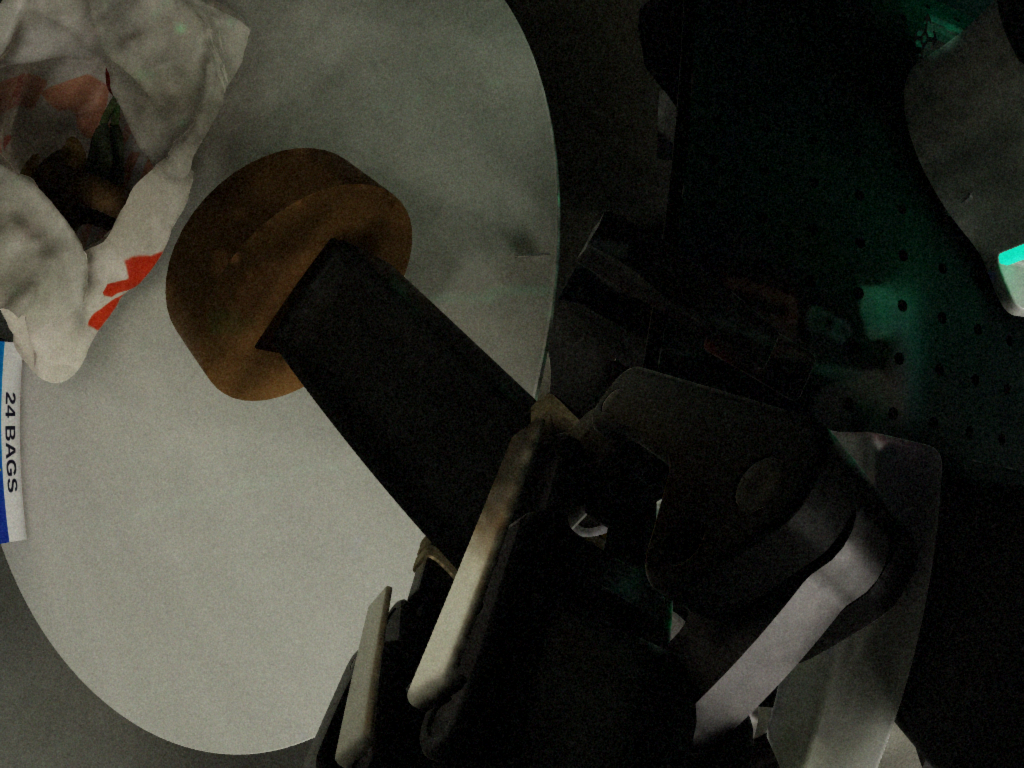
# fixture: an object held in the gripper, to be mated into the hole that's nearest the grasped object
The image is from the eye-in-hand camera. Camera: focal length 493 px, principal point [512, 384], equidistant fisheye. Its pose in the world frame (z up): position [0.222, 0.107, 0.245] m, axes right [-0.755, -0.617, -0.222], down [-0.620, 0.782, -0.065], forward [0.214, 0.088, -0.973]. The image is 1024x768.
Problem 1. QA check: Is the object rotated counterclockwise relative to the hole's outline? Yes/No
Yes

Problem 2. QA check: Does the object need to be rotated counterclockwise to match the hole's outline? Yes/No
No

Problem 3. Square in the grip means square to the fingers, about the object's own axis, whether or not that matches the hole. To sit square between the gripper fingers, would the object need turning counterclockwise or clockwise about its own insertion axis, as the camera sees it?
Counterclockwise

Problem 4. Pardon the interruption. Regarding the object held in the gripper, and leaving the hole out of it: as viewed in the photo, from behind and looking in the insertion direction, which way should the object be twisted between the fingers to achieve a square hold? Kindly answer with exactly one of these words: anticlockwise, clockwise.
anticlockwise

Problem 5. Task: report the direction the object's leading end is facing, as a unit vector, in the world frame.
[0.99, -0.06, -0.11]

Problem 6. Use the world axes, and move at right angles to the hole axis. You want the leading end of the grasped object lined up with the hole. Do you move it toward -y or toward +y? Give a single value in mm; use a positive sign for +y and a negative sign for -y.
5

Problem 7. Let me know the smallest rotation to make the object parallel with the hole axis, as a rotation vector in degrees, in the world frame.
[0, -6, 2]

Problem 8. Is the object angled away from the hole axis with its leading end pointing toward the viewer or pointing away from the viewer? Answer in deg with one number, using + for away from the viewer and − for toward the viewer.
5

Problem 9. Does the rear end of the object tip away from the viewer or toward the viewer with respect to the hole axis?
Toward
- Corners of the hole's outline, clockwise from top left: [332, 236], [376, 263], [305, 358], [253, 348]
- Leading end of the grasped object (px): [327, 297]

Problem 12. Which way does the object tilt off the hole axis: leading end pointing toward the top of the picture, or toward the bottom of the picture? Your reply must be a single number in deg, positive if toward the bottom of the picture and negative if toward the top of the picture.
-3

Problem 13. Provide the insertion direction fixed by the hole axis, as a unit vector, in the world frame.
[1.00, -0.03, 0.00]
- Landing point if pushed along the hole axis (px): [324, 294]
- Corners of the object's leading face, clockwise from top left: [335, 238], [383, 262], [323, 347], [270, 335]

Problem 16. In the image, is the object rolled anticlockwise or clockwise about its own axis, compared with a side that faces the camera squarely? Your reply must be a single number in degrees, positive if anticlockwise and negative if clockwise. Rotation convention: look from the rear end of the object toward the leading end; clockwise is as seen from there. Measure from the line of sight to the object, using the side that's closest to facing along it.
20
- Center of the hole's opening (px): [316, 302]
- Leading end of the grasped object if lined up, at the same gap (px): [319, 305]
